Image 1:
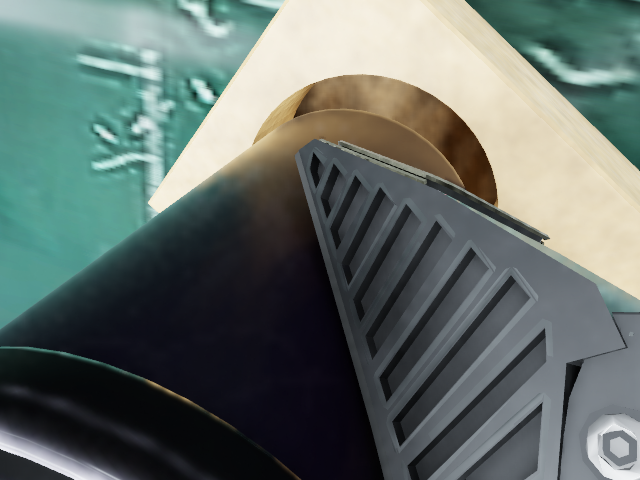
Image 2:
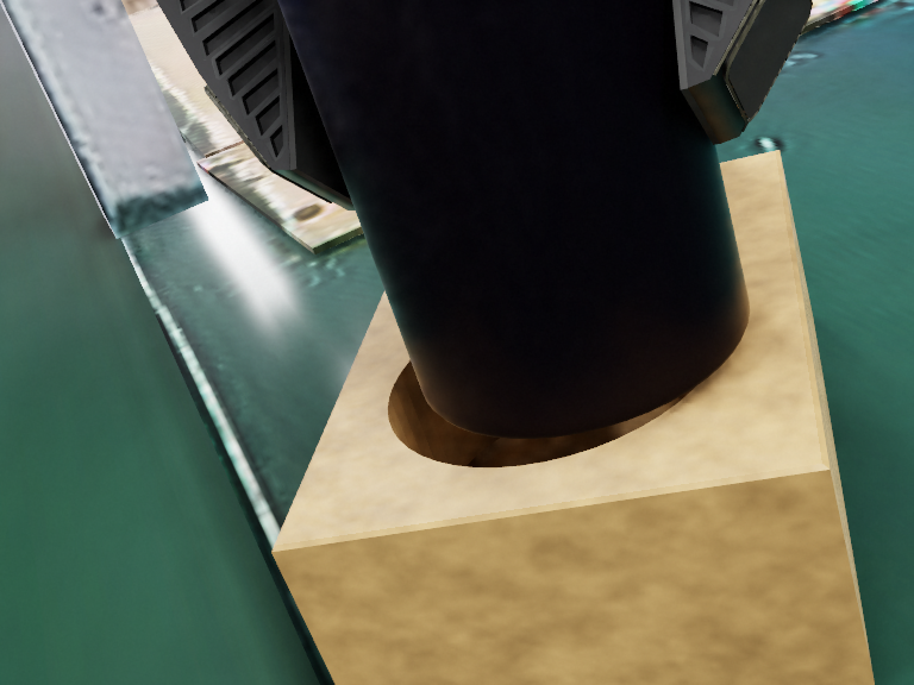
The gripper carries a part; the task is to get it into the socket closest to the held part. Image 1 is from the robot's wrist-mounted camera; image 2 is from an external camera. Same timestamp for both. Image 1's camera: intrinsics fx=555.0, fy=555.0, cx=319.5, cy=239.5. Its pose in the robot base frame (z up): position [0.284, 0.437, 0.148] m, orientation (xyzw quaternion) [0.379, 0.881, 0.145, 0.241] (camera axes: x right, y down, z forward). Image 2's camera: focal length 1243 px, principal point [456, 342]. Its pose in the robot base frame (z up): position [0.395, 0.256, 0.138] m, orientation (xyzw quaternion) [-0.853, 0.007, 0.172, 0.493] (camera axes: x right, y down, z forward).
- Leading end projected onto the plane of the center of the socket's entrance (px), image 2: [584, 350]

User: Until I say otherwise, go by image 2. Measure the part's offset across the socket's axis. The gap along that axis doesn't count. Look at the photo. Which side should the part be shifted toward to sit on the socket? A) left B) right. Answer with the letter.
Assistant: A

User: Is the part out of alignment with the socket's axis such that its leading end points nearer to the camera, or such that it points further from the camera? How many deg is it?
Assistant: Nearer, 0.2°

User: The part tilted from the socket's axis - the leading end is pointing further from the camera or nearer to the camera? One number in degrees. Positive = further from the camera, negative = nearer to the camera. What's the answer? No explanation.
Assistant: -0.2
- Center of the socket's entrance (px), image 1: [362, 206]
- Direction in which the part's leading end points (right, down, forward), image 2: [0.29, 0.84, 0.45]
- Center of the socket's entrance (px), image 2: [550, 361]
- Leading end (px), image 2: [581, 341]
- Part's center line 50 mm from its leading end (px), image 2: [506, 84]
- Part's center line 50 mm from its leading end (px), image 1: [270, 355]
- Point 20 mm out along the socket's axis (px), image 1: [339, 242]
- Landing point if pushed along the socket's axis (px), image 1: [351, 226]
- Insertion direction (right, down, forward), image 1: [0.32, -0.44, 0.84]

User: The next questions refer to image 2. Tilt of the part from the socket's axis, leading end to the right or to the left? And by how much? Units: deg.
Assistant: Left, 0.6°

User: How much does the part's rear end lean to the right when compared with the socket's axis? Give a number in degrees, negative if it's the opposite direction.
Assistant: 0.6
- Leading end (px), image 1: [349, 230]
